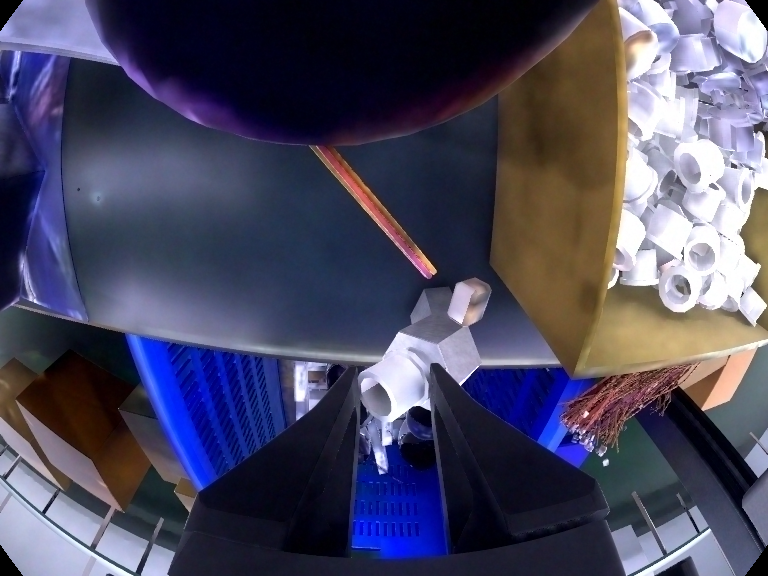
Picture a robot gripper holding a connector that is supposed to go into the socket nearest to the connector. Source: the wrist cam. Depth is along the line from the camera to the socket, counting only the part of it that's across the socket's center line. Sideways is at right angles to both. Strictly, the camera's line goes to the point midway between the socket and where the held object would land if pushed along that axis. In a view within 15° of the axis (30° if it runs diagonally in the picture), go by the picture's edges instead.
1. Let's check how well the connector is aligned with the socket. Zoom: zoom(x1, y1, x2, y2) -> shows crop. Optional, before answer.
zoom(350, 250, 540, 440)
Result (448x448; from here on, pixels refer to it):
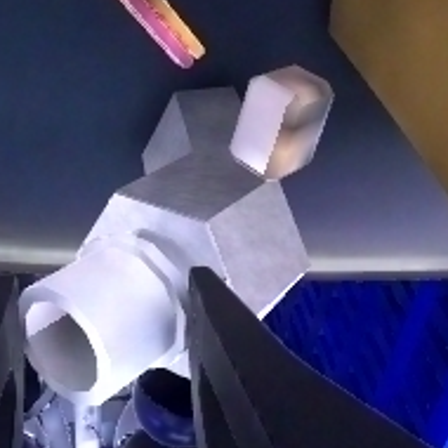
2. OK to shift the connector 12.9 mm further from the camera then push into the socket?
Not yet. Swing the connector's tail end 4° nearer to the camera, pivoting on its leading end. Then make that move, and slide it straight in.
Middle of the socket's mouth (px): (153, 289)
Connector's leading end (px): (137, 298)
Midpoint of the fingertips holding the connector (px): (104, 300)
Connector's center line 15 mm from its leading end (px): (71, 341)
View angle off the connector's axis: 51°
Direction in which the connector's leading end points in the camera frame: [0.70, -0.25, 0.67]
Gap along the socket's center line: 17.0 mm
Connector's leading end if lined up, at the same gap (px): (95, 327)
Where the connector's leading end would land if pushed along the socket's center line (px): (195, 259)
